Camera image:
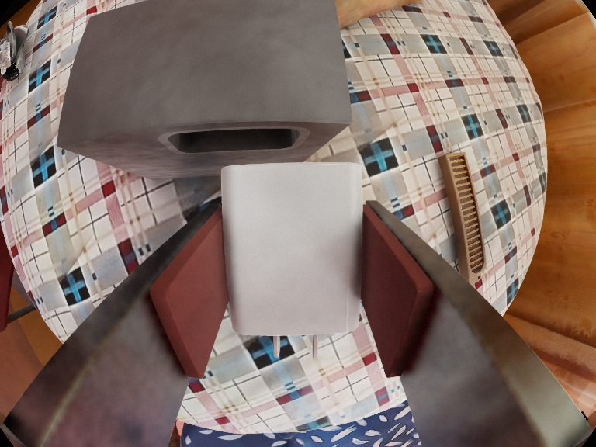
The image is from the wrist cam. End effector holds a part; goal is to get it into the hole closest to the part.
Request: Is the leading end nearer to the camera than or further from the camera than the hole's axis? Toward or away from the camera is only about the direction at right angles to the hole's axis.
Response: nearer
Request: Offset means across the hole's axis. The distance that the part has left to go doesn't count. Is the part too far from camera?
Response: No
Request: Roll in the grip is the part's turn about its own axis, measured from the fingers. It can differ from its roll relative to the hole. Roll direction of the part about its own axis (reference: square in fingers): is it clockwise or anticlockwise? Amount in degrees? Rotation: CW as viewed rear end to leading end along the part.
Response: clockwise, 1°
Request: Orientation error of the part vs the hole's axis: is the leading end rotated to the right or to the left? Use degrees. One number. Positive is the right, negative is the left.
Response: +1
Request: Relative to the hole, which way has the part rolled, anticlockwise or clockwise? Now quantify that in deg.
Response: anticlockwise, 11°
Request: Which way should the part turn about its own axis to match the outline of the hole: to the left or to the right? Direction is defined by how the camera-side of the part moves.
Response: right
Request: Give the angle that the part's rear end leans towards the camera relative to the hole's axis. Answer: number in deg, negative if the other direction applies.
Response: -2
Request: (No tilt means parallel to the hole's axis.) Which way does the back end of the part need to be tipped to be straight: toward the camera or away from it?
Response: The back end needs to be tipped toward the camera.
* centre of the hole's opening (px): (234, 141)
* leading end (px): (291, 167)
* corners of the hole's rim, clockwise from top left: (162, 135), (304, 128), (289, 149), (182, 154)
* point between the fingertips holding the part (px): (293, 241)
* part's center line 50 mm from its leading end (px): (295, 330)
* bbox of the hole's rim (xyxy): [162, 128, 304, 154]
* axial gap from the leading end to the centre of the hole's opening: 10.0 mm
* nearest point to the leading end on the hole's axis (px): (235, 173)
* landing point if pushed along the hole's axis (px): (290, 134)
